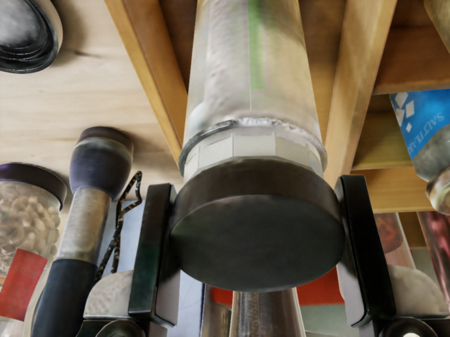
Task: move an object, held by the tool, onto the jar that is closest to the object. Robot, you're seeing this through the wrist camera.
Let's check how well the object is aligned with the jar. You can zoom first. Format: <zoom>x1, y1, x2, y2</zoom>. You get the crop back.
<zoom>160, 80, 410, 330</zoom>
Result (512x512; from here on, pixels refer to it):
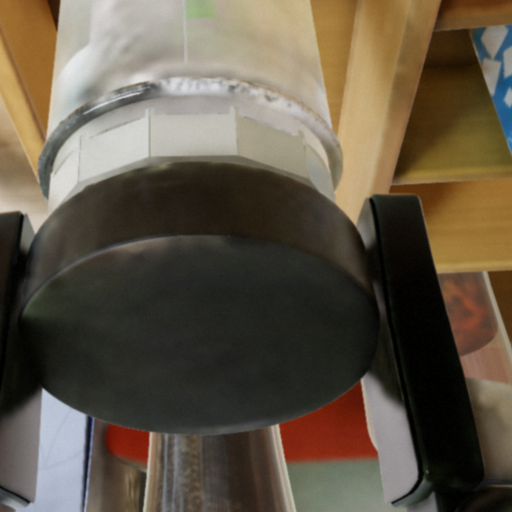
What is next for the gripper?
Swing the object's rear end 11 deg away from the viewer, pivoting on its leading end. Move the object 0.0007 m toward the viewer. Then slide it straight on.
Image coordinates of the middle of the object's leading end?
(194, 282)
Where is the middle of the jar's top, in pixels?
(190, 237)
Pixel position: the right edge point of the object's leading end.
(366, 277)
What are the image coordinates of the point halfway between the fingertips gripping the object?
(191, 216)
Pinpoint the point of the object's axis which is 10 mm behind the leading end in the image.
(197, 340)
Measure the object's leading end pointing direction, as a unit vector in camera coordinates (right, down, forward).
[0.02, -0.71, 0.71]
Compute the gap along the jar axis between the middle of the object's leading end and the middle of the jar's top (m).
0.0073 m
